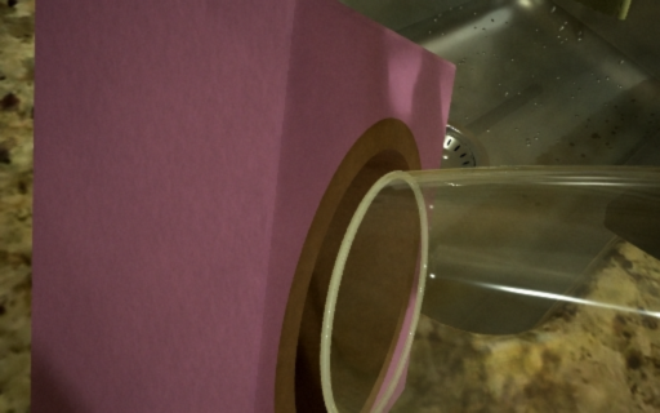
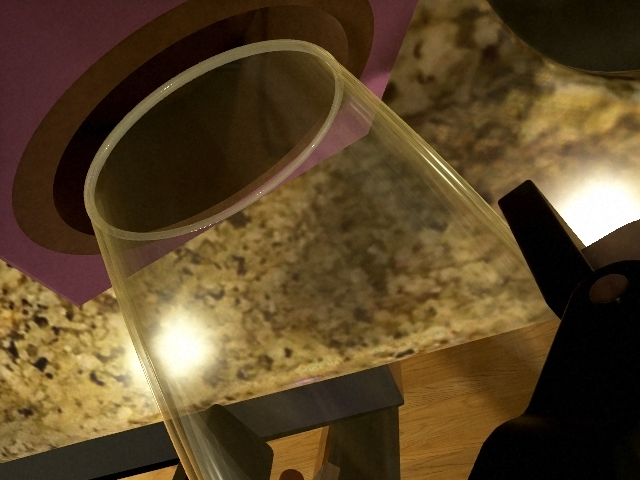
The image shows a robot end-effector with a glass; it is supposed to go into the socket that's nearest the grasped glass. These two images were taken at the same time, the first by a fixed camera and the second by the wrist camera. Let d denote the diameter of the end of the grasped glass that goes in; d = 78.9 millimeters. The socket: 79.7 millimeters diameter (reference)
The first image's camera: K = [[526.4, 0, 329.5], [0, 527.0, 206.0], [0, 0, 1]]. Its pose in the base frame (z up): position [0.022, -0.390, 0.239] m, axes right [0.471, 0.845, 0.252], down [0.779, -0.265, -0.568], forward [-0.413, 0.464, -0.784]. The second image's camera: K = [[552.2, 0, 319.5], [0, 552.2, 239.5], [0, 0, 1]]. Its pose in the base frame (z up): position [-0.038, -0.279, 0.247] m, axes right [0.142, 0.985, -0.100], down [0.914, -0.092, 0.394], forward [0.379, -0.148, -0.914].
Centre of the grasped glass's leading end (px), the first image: (381, 298)
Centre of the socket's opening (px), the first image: (368, 295)
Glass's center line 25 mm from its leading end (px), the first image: (475, 320)
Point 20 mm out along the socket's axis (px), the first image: (440, 315)
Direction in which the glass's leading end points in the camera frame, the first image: [-0.88, -0.14, 0.45]
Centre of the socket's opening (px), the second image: (215, 138)
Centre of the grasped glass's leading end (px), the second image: (223, 150)
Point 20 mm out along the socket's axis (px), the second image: (261, 202)
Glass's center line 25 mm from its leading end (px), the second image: (277, 232)
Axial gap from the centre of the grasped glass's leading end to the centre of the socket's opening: 4 mm
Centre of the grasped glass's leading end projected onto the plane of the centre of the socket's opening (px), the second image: (214, 138)
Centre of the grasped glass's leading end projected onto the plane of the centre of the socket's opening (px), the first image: (367, 294)

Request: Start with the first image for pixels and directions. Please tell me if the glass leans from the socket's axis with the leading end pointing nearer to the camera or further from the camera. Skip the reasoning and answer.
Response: Further

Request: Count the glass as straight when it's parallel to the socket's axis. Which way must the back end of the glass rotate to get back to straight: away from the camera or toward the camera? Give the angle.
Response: Away from the camera, 3°

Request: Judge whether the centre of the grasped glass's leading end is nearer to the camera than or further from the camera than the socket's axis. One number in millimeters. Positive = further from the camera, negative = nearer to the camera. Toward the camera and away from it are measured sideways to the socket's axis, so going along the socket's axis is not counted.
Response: 0

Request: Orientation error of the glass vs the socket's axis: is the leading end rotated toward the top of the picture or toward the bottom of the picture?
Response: Down
